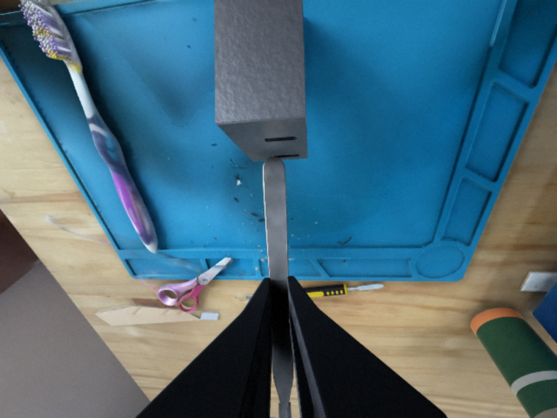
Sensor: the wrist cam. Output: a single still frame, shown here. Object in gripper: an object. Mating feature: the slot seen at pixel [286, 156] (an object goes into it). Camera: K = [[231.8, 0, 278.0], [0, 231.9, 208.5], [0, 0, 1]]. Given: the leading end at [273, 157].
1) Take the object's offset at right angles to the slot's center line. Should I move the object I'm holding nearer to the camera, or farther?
I should move it farther.

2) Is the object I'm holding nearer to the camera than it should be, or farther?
It's nearer than it should be.

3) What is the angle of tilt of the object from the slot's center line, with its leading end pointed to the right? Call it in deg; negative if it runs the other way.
-1

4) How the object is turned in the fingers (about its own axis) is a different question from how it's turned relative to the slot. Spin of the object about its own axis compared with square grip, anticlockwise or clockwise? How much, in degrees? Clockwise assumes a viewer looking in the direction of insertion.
0°

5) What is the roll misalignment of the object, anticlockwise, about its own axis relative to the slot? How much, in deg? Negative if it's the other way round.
-9

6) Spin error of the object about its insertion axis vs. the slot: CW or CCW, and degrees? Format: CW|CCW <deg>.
CW 9

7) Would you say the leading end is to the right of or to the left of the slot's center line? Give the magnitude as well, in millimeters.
Left, 6.8 mm

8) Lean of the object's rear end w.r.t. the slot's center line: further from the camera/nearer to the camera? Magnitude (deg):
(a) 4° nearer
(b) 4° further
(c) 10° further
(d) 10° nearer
a

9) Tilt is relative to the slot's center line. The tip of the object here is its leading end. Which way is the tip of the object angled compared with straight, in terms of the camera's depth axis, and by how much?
Away from the camera, 4°

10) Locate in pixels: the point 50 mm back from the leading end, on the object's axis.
[278, 261]

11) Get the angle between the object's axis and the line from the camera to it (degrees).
70°

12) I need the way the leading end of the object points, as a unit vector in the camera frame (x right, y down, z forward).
[-0.05, -0.99, 0.12]

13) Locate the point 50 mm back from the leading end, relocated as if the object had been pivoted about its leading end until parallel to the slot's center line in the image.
[275, 260]

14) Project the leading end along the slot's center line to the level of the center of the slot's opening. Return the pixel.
[273, 152]
